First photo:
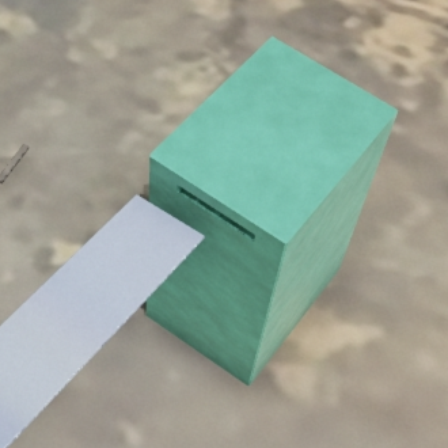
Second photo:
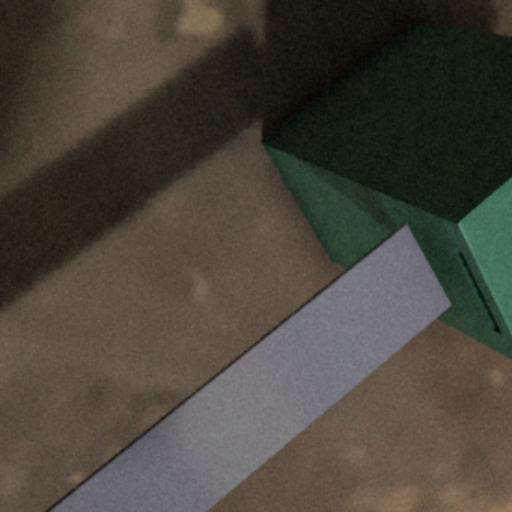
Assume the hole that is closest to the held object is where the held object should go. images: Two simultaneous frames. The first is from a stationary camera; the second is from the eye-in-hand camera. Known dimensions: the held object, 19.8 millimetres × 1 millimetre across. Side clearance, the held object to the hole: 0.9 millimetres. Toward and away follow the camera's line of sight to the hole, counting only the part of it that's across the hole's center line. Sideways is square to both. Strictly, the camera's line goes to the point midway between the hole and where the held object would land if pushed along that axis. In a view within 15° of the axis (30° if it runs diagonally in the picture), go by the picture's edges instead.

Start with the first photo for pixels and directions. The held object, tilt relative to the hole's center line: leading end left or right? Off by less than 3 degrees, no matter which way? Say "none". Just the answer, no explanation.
none

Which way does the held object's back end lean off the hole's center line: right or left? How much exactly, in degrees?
Left, 1 degree

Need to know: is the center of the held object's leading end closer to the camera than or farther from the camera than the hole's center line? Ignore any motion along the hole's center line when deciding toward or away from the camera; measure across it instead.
Farther

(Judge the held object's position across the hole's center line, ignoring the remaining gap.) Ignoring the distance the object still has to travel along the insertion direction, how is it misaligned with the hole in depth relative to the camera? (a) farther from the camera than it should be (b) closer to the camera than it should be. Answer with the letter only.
a

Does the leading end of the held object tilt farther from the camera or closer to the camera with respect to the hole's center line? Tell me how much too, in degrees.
Closer, 1 degree

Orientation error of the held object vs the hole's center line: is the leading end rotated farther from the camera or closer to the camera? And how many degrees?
Closer, 1 degree

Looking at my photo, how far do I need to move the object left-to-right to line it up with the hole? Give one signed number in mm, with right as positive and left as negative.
+7.0 mm

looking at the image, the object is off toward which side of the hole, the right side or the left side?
the left side

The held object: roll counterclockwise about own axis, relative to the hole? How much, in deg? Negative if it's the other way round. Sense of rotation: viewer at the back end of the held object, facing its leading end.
5

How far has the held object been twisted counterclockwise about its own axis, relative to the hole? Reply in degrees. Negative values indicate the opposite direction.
5
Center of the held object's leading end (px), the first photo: (170, 215)
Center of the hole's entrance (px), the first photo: (215, 213)
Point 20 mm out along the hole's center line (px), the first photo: (159, 272)
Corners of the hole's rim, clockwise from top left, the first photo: (176, 184), (255, 234), (253, 242), (176, 191)
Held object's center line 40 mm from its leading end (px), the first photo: (47, 339)
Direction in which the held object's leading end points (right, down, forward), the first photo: [0.57, -0.65, 0.50]
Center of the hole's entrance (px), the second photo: (478, 292)
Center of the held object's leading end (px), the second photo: (428, 264)
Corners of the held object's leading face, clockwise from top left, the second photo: (404, 223), (407, 224), (451, 304), (448, 303)
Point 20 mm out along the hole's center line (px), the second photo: (400, 360)
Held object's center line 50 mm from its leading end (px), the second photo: (219, 436)
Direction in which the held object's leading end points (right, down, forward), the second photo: [0.75, -0.61, 0.25]
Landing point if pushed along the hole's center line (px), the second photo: (445, 250)
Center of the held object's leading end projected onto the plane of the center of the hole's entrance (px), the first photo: (181, 203)
